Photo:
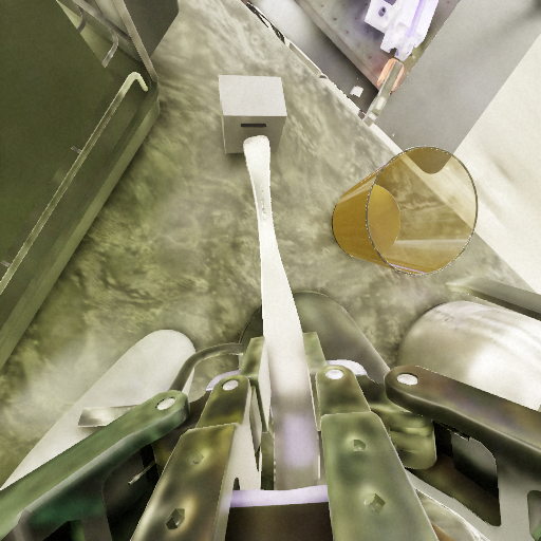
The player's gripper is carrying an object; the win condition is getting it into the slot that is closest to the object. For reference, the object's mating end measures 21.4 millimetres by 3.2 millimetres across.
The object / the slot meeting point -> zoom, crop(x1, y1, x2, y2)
crop(200, 100, 350, 250)
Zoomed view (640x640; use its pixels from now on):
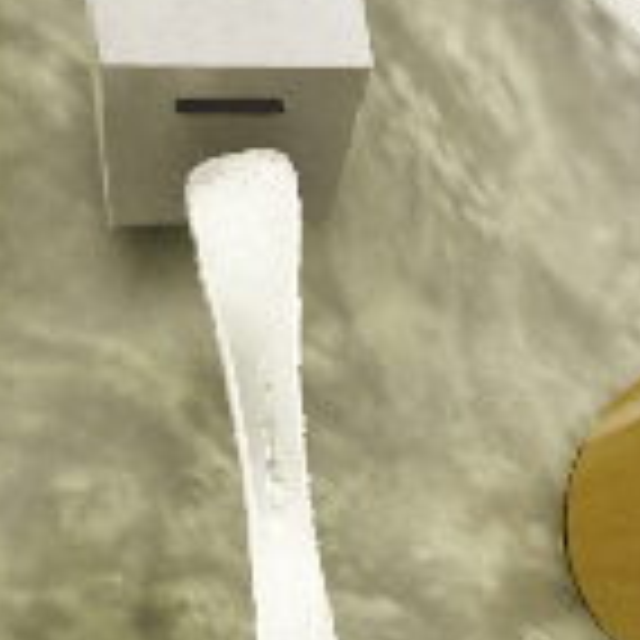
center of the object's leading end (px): (236, 157)
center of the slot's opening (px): (230, 106)
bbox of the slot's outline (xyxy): [174, 98, 285, 114]
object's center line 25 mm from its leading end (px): (247, 238)
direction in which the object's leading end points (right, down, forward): [-0.11, -0.87, 0.48]
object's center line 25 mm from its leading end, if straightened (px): (253, 273)
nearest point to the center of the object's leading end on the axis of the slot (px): (239, 166)
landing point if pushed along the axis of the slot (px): (228, 96)
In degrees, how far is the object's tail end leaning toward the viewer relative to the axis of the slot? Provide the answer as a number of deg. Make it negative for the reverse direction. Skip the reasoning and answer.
20
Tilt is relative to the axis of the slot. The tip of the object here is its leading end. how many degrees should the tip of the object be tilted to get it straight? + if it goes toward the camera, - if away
+20°
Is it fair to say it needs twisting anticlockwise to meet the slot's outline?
No
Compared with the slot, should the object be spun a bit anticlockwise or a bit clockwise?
clockwise
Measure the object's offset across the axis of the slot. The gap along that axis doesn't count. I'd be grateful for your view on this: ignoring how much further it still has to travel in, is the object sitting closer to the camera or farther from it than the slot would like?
closer
